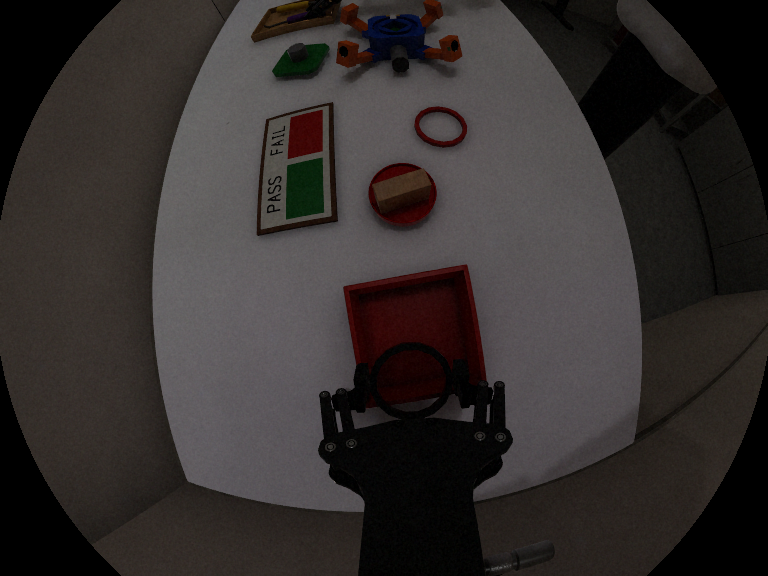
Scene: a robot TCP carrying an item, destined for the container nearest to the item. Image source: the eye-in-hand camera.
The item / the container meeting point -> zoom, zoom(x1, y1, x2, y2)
zoom(210, 206, 580, 576)
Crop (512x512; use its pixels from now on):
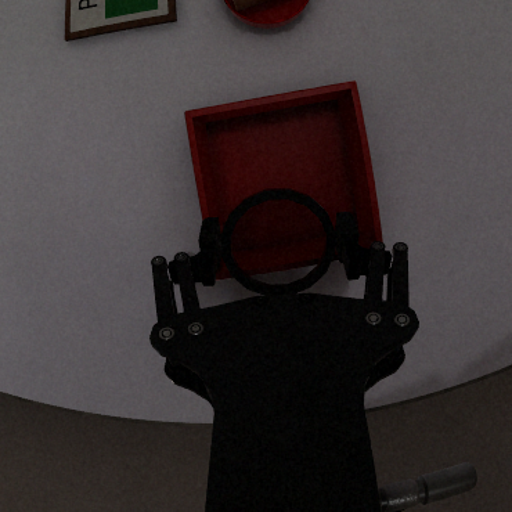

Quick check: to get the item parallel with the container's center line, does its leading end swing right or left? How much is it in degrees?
Can't tell exactly from this view: probably between 18° left and 11° right. A closer look or another angle would help.

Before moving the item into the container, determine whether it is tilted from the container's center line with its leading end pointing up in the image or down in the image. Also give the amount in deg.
Unclear from this view: somewhere between 12° up and 16° down. A closer look or another angle would help.

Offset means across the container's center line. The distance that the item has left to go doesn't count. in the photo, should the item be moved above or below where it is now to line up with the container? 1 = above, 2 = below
1

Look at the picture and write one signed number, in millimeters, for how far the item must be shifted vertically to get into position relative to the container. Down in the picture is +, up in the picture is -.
-29 mm

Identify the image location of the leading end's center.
(278, 242)

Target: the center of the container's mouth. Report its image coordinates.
(286, 183)

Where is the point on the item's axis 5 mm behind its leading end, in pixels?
(278, 245)

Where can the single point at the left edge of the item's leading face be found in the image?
(221, 241)

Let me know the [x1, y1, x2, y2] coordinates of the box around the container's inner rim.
[191, 87, 377, 274]

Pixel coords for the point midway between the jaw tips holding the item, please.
(278, 227)

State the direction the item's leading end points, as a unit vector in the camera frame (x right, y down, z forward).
[0.07, 0.02, 1.00]

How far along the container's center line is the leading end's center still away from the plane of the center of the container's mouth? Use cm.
Unclear when looking along the axis: about 0 to 1.9 cm. A look from the side would settle it.

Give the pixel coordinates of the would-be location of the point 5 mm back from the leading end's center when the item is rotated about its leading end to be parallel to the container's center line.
(278, 245)

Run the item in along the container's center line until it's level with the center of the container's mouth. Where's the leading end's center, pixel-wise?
(278, 239)

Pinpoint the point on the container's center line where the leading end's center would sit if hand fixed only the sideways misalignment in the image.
(286, 184)
